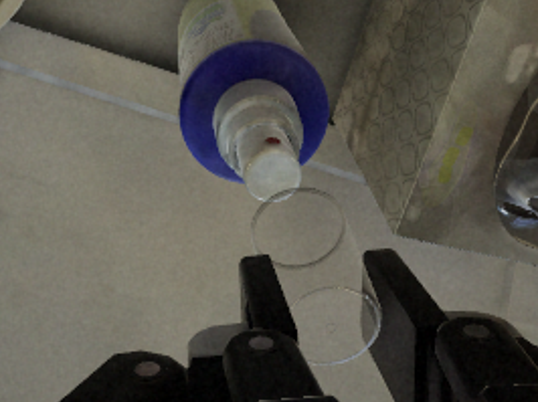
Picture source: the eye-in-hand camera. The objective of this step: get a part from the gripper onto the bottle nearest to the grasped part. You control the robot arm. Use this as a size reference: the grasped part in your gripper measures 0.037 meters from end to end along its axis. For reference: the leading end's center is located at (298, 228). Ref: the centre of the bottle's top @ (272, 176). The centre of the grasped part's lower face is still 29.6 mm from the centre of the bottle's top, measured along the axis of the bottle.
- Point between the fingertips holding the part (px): (315, 289)
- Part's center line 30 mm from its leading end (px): (323, 306)
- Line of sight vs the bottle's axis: 24°
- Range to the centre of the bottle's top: 21.6 cm
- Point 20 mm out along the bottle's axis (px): (282, 207)
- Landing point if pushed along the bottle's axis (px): (282, 180)
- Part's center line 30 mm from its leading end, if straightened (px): (319, 294)
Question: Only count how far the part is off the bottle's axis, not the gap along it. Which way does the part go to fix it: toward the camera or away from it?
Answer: Toward the camera, 2 mm.
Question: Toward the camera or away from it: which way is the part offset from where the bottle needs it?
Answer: Away
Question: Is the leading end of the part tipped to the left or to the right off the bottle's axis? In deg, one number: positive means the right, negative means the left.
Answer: 0
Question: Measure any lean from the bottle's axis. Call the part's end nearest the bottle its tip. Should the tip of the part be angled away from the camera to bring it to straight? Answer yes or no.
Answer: yes
